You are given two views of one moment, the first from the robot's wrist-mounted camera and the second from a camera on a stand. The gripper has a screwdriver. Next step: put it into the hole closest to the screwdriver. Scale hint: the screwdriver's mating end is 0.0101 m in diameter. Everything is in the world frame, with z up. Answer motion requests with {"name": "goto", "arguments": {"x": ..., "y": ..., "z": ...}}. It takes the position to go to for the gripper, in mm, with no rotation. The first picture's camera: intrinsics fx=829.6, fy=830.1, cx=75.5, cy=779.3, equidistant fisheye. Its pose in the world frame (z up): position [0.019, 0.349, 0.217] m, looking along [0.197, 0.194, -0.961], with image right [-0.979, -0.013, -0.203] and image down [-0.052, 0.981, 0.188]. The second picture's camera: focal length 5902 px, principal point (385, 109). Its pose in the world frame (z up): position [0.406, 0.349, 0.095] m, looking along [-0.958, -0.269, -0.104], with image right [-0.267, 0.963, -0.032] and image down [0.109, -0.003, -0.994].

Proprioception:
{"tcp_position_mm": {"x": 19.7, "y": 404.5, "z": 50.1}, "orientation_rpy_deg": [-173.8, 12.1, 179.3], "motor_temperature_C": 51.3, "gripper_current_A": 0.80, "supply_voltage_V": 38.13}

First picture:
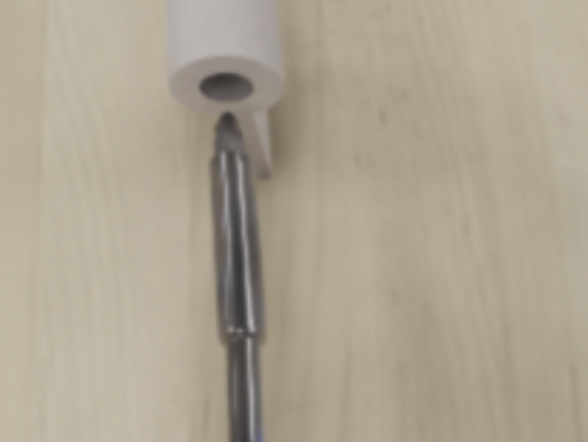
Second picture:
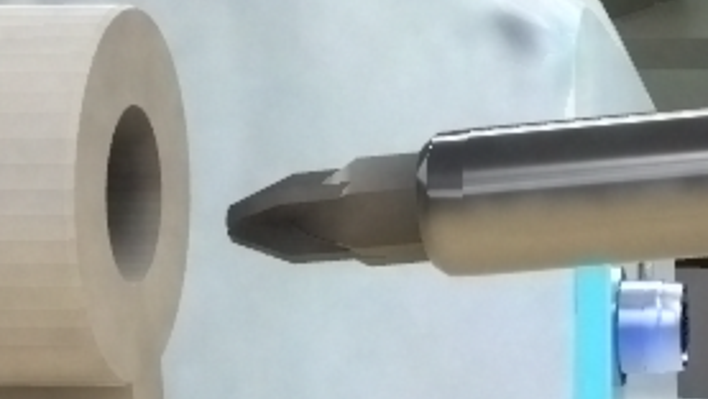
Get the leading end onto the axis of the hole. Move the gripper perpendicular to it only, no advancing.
{"name": "goto", "arguments": {"x": 19.4, "y": 404.5, "z": 52.1}}
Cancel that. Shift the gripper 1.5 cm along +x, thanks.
{"name": "goto", "arguments": {"x": 34.7, "y": 404.5, "z": 50.1}}
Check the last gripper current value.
0.80 A
